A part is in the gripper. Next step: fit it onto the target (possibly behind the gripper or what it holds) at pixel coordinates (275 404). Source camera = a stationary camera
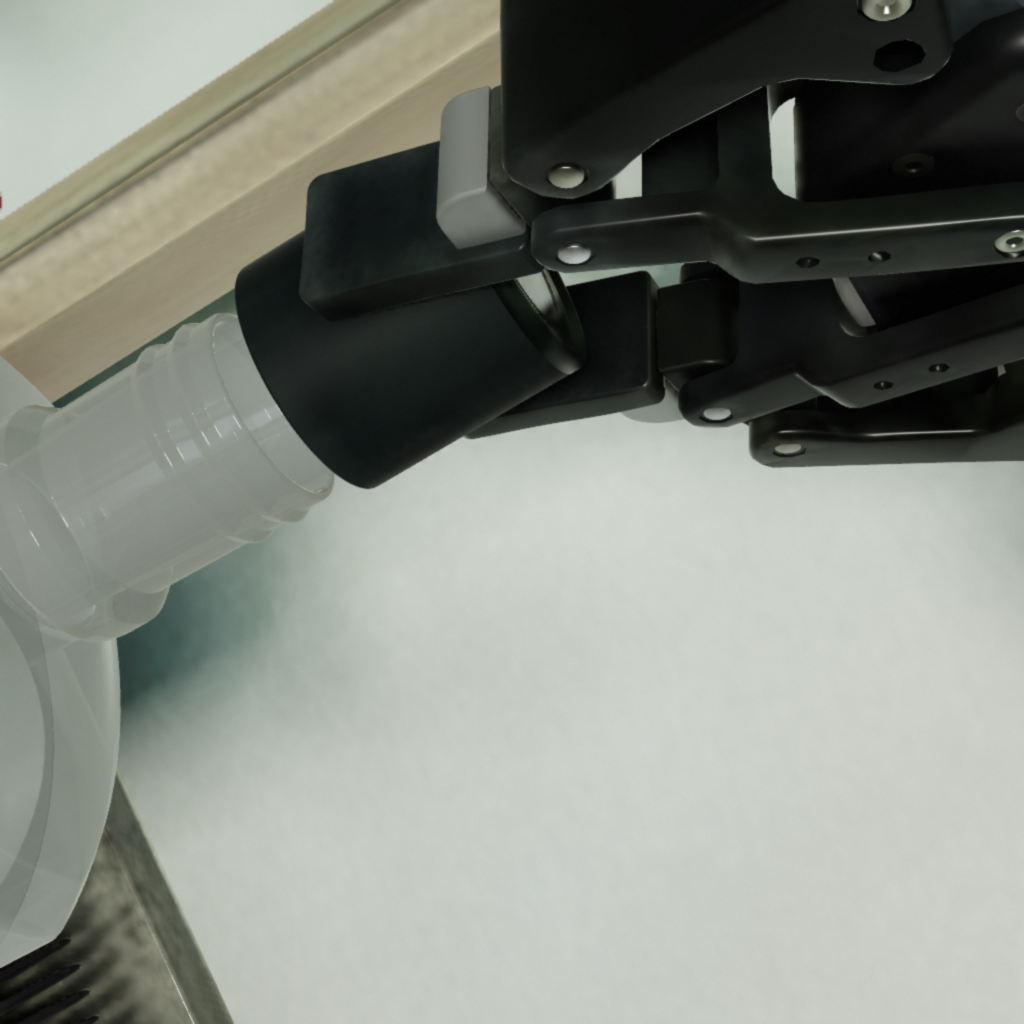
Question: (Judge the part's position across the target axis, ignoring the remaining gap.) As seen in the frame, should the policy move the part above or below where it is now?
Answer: Below
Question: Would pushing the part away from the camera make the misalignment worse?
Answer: Yes
